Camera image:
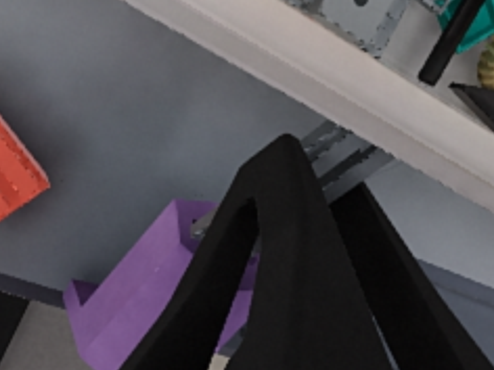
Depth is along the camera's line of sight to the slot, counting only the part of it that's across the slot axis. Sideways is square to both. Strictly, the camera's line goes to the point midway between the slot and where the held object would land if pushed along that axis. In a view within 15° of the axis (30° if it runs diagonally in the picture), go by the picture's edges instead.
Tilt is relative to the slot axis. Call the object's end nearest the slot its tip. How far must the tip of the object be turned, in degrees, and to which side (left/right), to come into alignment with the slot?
9 degrees, right
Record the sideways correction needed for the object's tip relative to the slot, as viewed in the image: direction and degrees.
Right, 9°
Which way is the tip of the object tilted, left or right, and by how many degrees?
Left, 9 degrees
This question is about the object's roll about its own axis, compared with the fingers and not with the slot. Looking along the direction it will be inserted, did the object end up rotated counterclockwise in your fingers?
Yes
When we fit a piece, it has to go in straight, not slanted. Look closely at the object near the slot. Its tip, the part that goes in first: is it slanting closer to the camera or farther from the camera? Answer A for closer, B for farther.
B
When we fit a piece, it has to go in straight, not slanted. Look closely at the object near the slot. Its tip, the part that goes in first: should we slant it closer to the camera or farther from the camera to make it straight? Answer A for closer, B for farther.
A
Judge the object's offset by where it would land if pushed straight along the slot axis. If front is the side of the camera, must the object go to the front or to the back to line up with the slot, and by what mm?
To the back, 4.7 mm.
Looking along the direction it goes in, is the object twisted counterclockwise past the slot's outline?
Yes.
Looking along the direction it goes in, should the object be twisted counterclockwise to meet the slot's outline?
No.
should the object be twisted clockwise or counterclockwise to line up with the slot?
clockwise
